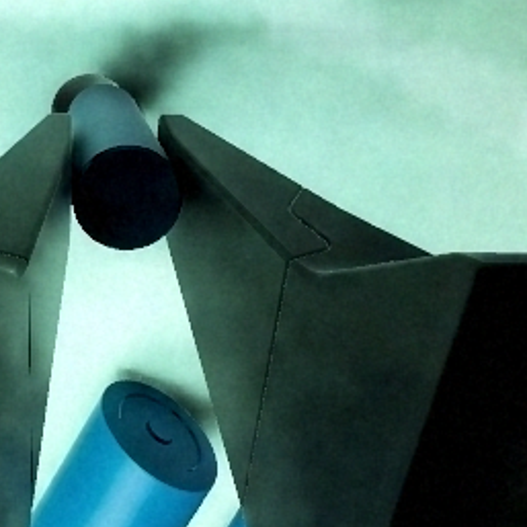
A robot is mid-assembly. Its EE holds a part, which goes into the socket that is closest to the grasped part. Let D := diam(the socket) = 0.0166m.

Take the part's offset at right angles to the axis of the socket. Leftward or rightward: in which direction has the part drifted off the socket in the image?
Rightward
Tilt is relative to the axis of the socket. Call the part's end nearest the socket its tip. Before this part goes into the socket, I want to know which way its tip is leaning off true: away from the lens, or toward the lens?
Away from the lens
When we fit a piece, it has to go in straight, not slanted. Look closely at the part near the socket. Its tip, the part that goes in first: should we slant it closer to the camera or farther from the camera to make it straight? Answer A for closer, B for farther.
A
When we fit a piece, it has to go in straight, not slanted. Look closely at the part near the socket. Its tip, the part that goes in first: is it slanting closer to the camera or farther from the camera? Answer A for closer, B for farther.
B
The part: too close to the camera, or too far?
Too far
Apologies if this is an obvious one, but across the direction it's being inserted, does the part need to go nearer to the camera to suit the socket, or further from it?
nearer
